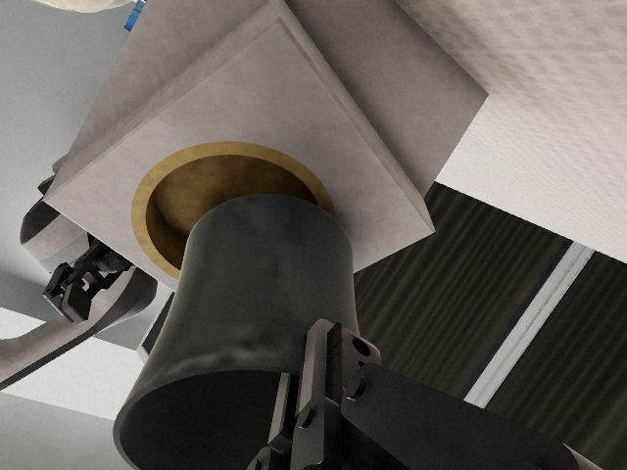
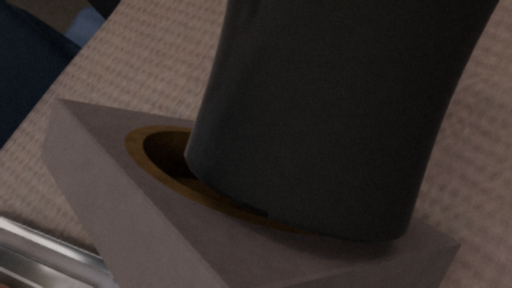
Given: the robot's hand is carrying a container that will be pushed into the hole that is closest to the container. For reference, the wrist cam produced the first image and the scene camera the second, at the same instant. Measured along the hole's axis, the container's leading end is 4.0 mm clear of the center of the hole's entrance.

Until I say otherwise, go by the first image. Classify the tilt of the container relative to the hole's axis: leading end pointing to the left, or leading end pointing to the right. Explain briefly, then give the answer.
Leading end at (270, 259)
50 mm back along its center line: (265, 340)
If it were straight, that would be at (270, 344)
The difference has a component of 5.0 px to the left
At about 2.42 px/mm, that's 5.0 / 2.42 = 2.1 mm
Its back end leans asin(2.1 / 50) = 2° that way, so its leading end points to the right
Answer: Right
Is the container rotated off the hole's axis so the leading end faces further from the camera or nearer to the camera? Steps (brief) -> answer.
If it were straight, the container would be seen about 45° from end-on
It's seen about 42° from end-on
Its back end leans 45 - 42 = 3° nearer to the camera, so its leading end points further from the camera
Answer: Further
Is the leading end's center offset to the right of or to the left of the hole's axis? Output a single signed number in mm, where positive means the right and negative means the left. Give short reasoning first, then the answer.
Leading end at (270, 259), hole at (235, 228)
Gap along the axis ≈ 4.0 mm
Pushed straight in, it lands at (270, 253)
Its miss has a component of 35.4 px to the right
Scale that way ≈ 2.07 px/mm
Offset = 35.4 / 2.07 = 17.1 mm
Answer: 17.1
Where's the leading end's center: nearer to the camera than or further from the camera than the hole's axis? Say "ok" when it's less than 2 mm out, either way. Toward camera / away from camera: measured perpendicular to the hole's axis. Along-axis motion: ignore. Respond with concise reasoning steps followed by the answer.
The first image: leading end at (270, 259), hole at (235, 228)
The second image: leading end at (292, 188), hole at (245, 170)
Let g be the gap along the axis, d the offset away from the first image's camera, and s the offset to the right in the first image
s ≈ 17.1 mm
In the first image it looks 13.7 mm out along the axis: 0.66 g + 0.75 d - 0.04 s = 13.7
In the second image it looks -0.2 mm out along the axis: 0.96 g - 0.28 d + 0.02 s = -0.2
Solving: g = 4.0 mm, d = 15.7 mm
Answer: Further
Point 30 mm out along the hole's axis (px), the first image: (232, 274)
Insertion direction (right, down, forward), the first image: [-0.06, -0.67, 0.74]
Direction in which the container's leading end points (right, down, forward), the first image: [-0.03, -0.64, 0.77]
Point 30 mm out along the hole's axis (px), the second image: (271, 99)
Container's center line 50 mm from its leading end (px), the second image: (338, 53)
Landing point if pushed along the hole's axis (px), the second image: (288, 198)
